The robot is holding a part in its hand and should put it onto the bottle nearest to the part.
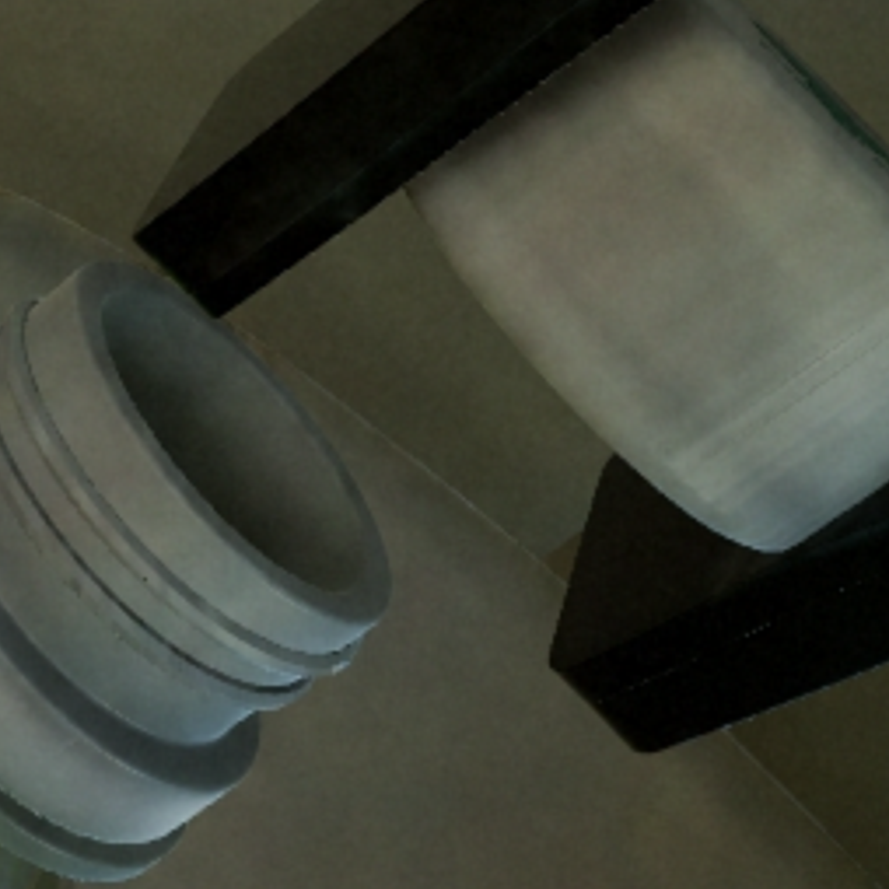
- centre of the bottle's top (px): (236, 430)
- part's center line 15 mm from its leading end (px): (806, 146)
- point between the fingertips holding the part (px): (414, 393)
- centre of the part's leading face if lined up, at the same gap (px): (481, 237)
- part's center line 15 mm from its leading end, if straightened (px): (807, 148)
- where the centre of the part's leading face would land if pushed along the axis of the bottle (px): (322, 513)

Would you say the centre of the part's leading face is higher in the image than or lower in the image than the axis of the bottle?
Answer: lower

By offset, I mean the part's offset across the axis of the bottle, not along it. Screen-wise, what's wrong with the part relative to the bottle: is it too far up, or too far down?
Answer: It's too far down on the screen.

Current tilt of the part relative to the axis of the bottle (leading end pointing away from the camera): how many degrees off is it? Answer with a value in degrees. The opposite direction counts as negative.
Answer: 0

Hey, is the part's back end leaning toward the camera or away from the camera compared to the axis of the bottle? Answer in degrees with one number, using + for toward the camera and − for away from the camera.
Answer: 0

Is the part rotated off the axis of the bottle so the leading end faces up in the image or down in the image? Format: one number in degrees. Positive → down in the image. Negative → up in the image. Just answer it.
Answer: 0

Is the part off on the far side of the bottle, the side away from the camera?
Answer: Yes

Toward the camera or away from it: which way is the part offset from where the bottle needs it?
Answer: Away
